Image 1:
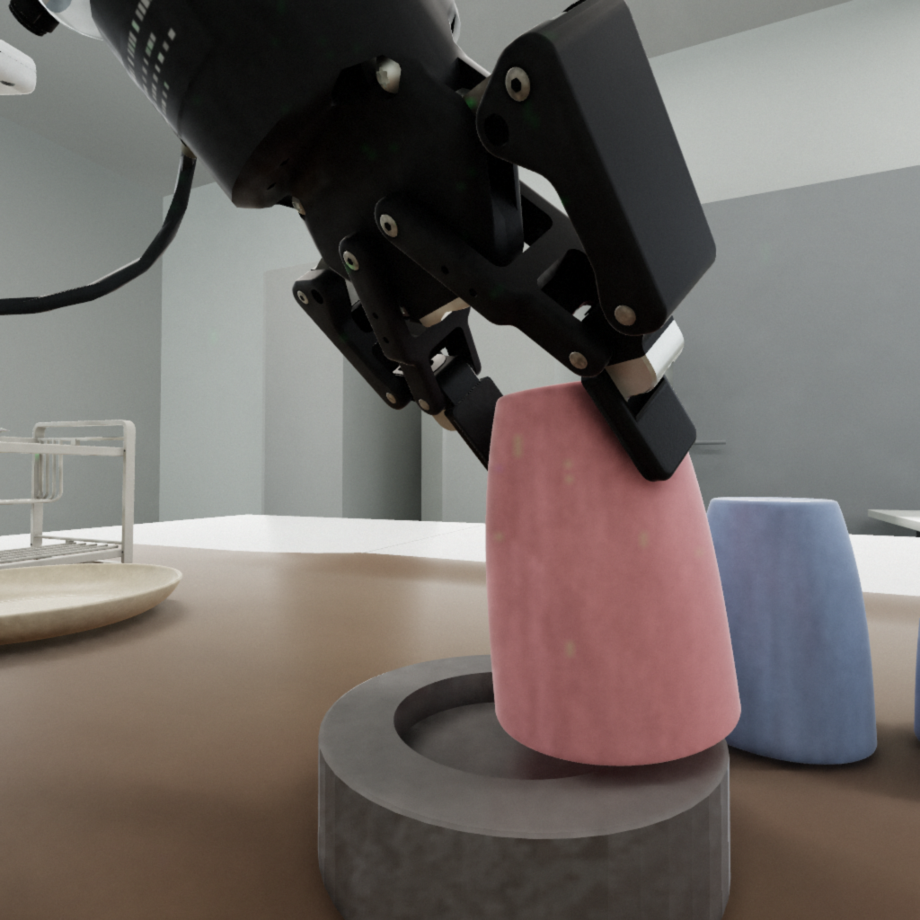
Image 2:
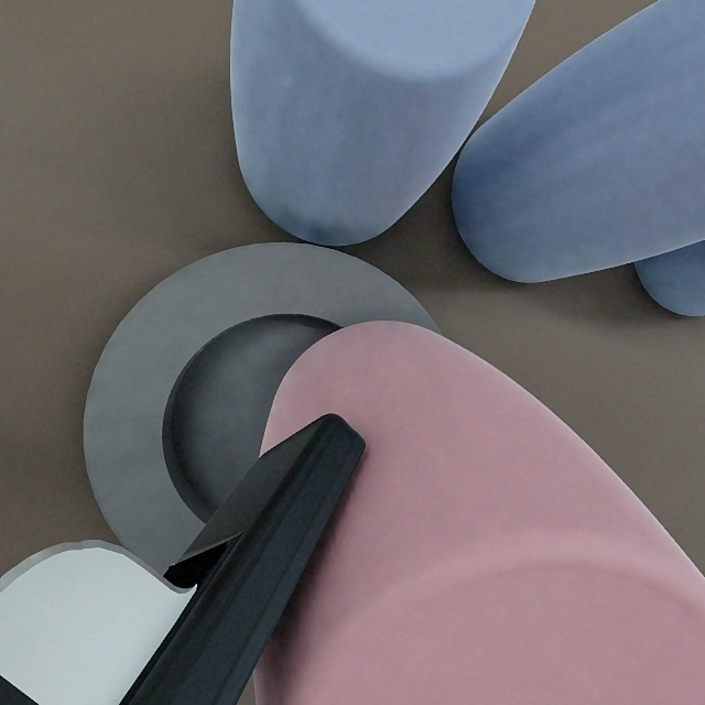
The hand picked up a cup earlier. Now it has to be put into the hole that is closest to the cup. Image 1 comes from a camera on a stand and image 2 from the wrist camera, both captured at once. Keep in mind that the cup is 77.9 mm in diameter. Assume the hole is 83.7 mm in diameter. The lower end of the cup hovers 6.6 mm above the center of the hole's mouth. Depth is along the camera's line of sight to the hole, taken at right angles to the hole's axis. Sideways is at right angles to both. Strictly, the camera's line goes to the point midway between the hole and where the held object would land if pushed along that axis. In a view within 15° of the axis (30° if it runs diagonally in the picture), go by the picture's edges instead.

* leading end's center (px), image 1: [611, 700]
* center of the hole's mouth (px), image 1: [516, 714]
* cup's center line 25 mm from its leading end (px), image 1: [603, 626]
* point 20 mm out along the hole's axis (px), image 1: [516, 655]
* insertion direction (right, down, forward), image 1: [0.00, 1.00, -0.02]
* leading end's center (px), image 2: [382, 432]
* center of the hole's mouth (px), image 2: [289, 433]
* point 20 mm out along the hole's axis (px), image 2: [291, 451]
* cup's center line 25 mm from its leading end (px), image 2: [394, 461]
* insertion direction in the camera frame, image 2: [-0.18, -0.08, 0.98]
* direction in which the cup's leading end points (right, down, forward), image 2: [-0.07, -0.15, 0.99]
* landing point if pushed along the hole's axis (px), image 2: [377, 427]
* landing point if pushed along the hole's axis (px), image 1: [611, 720]
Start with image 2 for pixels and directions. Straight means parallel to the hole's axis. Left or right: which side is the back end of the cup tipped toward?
Left
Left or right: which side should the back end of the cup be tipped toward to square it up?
Right
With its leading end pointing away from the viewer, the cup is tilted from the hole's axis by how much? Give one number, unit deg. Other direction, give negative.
-1
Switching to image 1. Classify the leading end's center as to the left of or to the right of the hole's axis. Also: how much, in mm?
32 mm right
